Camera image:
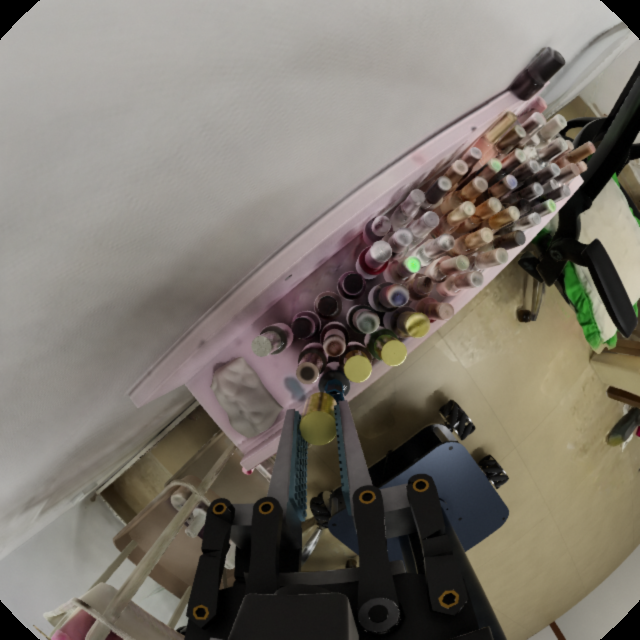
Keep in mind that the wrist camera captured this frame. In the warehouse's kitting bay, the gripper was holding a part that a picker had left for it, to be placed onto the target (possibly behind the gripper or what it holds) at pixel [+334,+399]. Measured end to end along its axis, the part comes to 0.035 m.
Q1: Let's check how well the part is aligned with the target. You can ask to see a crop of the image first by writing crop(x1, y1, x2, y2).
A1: crop(270, 350, 370, 450)
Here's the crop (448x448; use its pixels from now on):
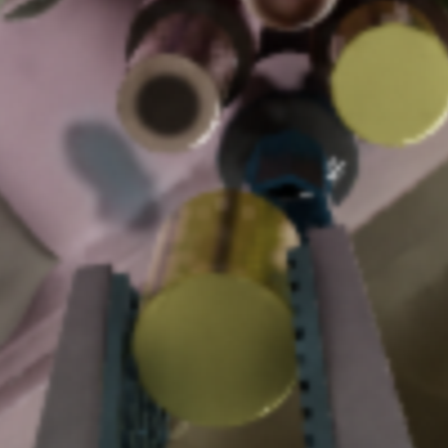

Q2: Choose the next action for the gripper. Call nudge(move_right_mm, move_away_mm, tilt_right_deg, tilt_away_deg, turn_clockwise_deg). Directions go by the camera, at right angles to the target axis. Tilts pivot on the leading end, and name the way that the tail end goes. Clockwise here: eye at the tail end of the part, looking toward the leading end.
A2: nudge(8.6, 5.2, -1, 1, 0)
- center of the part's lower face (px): [228, 257]
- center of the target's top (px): [286, 220]
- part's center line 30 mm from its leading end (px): [219, 337]
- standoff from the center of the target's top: 36 mm
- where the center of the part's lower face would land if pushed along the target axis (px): [238, 187]
